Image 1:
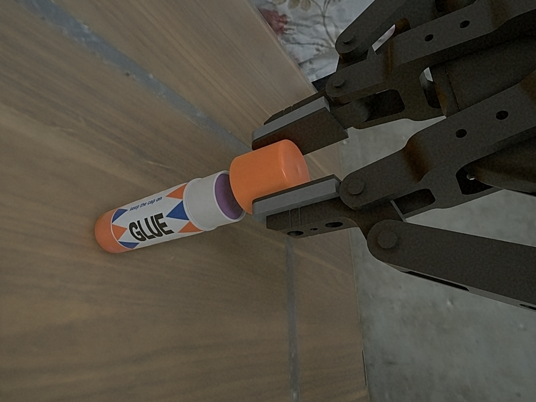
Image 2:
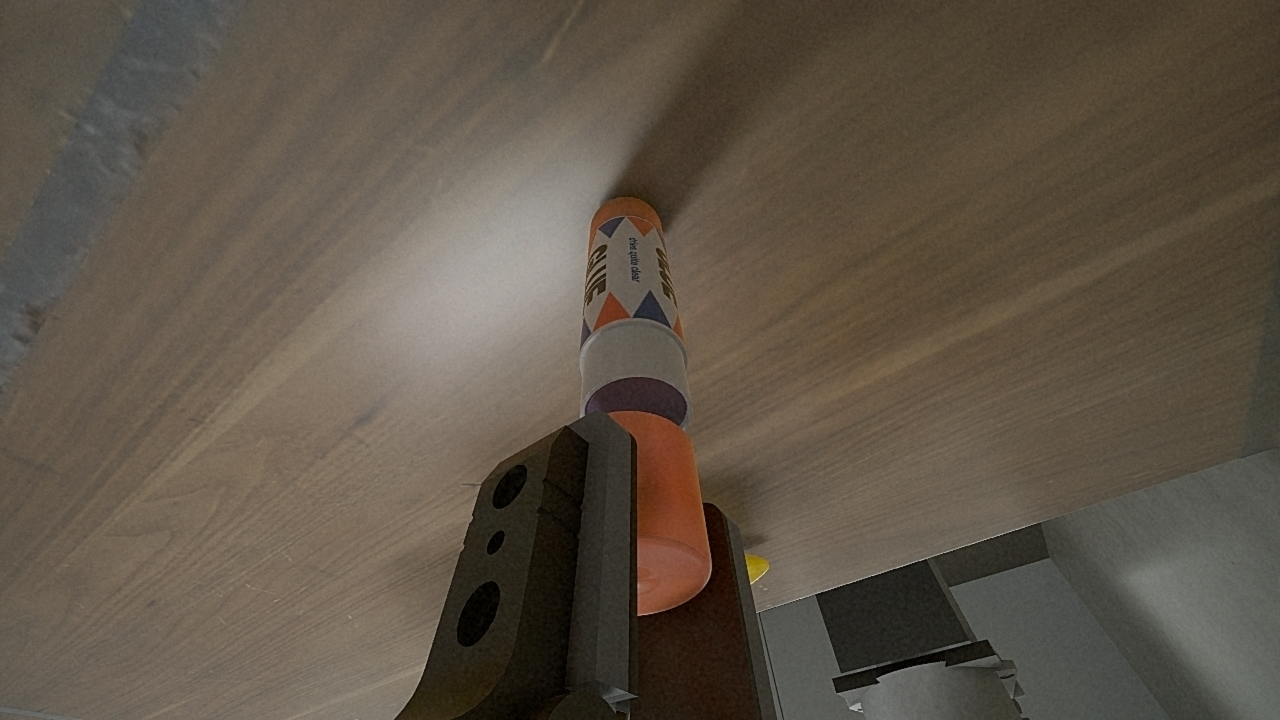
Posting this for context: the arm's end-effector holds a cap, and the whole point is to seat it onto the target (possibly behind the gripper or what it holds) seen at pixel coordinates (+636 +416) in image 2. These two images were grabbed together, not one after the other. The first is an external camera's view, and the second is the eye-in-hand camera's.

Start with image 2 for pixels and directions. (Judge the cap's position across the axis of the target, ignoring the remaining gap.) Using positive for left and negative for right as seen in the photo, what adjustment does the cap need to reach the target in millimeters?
-2.5 mm
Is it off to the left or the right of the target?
left
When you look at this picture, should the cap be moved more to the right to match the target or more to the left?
right
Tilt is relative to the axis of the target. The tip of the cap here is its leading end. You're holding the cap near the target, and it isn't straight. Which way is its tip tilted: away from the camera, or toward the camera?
away
